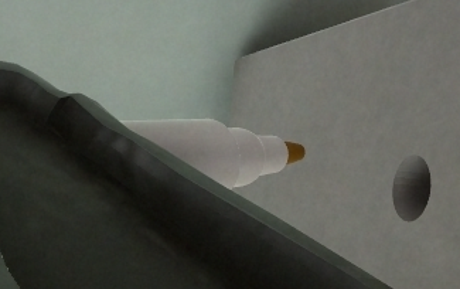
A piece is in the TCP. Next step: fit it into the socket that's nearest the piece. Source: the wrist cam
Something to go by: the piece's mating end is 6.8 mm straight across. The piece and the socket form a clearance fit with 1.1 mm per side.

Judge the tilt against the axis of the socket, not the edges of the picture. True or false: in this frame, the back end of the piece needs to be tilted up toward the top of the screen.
True
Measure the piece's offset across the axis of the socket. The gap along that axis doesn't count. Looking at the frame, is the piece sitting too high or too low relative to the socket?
Too high
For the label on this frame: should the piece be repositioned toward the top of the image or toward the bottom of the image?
Bottom
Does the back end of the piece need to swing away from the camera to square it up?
Yes
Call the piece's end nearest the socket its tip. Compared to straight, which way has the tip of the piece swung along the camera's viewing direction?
Away from the camera
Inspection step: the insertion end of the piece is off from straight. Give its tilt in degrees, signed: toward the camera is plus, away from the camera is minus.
-28°
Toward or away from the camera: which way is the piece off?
Away from the camera
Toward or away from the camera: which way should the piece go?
Toward the camera
